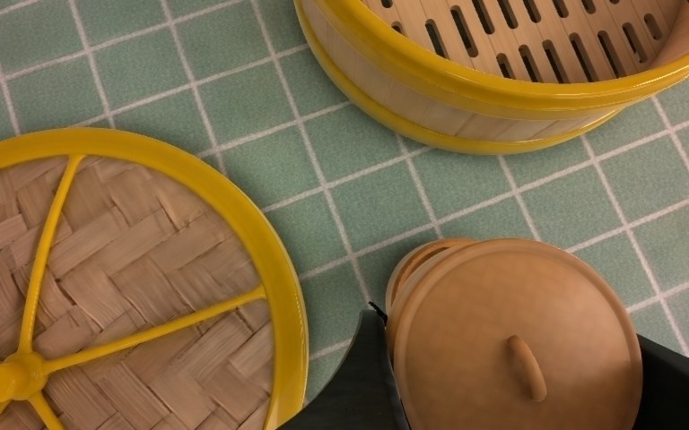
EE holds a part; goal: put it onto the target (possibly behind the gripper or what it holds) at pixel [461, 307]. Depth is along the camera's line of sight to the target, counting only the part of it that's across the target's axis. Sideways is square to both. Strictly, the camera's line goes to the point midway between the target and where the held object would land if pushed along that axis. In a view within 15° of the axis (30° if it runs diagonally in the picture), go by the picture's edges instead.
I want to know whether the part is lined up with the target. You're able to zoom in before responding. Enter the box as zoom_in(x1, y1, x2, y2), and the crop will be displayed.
zoom_in(250, 80, 600, 430)
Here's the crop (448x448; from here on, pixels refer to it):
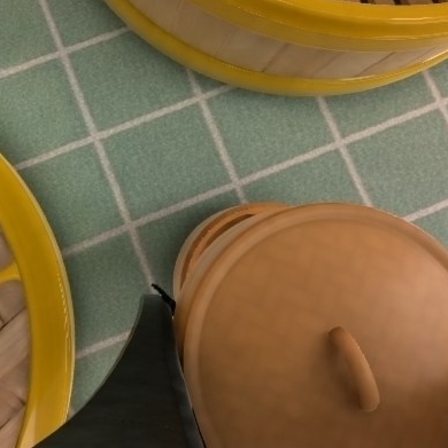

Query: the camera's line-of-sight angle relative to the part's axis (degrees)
23.4°

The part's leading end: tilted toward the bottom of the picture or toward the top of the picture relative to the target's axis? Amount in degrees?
up, 0.5°

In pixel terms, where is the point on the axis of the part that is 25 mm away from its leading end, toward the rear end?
(362, 374)

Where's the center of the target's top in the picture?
(270, 291)

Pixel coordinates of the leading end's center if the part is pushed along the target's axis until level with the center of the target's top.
(241, 306)

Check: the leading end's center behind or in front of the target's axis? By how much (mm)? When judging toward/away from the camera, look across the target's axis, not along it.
in front, 7 mm

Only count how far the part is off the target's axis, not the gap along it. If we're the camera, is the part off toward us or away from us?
toward us

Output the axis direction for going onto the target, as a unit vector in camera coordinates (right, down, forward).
[-0.02, 0.13, 0.99]

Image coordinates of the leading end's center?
(307, 342)

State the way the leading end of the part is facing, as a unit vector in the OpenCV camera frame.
[0.00, 0.12, 0.99]

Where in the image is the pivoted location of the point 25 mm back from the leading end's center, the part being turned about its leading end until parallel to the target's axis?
(364, 373)

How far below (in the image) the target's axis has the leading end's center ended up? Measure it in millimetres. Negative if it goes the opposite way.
9

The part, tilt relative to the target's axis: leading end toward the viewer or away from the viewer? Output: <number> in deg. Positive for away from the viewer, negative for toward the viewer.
0.7

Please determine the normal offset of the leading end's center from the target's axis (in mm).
11 mm
